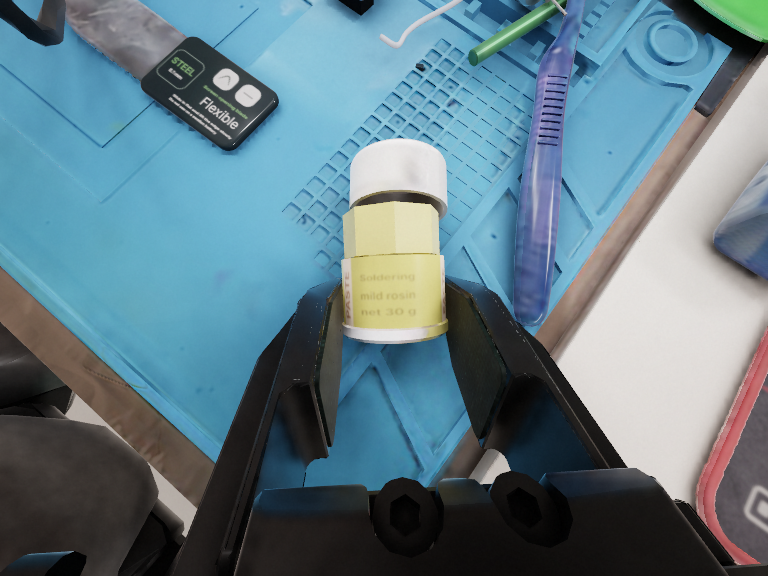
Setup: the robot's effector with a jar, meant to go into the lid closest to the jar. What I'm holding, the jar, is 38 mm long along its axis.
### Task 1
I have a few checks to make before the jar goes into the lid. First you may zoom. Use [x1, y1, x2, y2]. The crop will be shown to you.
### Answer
[180, 70, 460, 350]
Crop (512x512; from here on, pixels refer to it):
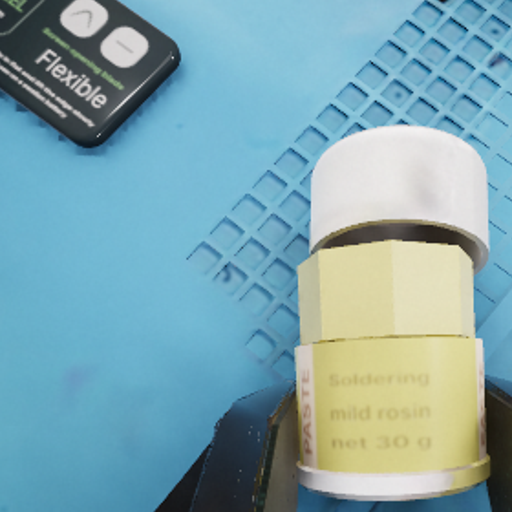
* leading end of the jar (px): (385, 263)
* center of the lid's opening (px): (398, 262)
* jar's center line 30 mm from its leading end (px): (391, 433)
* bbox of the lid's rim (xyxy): [316, 222, 481, 291]
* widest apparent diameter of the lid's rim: 165 px
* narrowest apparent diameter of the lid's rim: 69 px
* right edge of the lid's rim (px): (481, 261)
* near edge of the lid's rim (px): (399, 222)
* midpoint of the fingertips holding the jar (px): (386, 387)
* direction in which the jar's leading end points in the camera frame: [-0.04, -1.00, -0.04]
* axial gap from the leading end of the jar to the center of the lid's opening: 4.4 mm
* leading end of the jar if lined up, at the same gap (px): (398, 284)
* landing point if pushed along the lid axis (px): (385, 239)
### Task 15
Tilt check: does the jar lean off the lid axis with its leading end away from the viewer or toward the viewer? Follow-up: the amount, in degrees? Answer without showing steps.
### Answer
toward, 11°
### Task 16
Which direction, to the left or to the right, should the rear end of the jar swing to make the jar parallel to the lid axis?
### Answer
left
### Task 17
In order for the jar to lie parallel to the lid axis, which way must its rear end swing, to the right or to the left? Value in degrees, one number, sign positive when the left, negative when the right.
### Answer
2
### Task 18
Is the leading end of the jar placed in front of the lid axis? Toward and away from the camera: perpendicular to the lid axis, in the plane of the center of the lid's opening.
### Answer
yes
